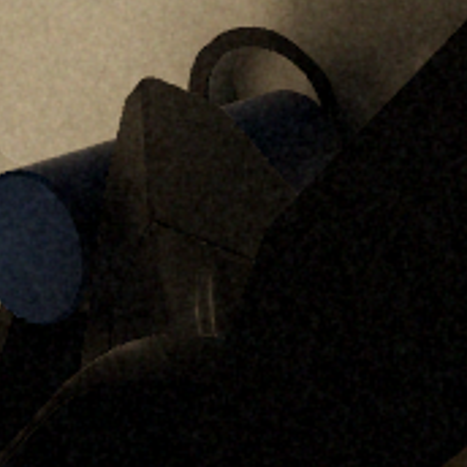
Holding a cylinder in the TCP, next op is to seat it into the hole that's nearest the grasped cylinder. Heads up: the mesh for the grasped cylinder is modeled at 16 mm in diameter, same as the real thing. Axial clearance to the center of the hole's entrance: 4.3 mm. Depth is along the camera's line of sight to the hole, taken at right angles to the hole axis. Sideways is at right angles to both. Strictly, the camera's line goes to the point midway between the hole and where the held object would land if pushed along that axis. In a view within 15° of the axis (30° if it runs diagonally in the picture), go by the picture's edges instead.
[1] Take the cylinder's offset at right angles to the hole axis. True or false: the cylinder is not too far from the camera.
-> True

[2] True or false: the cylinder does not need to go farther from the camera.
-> False

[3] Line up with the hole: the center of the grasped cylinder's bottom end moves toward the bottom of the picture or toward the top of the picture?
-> Up

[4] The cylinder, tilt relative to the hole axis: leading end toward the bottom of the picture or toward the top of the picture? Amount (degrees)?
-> Down, 14 degrees

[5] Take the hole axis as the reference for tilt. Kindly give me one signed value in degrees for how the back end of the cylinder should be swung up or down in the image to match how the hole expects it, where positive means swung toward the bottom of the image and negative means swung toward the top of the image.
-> +14°
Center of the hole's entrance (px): (262, 108)
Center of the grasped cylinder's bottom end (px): (291, 151)
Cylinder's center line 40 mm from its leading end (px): (84, 227)
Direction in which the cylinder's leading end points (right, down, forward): [0.59, -0.17, 0.79]
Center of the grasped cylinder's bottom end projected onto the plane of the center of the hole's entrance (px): (306, 137)
